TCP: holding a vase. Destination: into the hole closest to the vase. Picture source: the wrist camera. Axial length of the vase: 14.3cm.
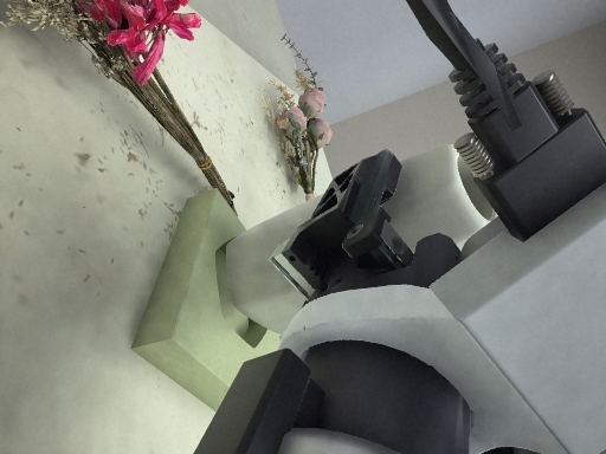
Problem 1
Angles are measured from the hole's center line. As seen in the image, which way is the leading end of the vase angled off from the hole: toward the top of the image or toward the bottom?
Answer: bottom
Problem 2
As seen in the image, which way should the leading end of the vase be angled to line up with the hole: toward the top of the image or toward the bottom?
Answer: top
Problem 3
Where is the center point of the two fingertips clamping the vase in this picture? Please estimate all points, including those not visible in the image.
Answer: (419, 196)
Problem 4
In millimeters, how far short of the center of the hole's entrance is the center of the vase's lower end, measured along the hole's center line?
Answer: 17 mm
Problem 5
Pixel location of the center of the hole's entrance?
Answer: (245, 289)
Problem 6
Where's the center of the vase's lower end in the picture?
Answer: (269, 276)
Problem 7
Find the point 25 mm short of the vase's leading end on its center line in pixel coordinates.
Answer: (294, 266)
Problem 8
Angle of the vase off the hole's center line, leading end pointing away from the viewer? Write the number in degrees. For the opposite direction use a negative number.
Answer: 25.7
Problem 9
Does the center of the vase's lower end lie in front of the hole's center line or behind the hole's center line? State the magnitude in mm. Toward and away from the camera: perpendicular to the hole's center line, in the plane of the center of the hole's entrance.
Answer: 4 mm behind
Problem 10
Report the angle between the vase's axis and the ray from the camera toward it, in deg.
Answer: 42.0
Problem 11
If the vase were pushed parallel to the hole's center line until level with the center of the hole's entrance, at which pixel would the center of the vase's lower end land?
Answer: (246, 283)
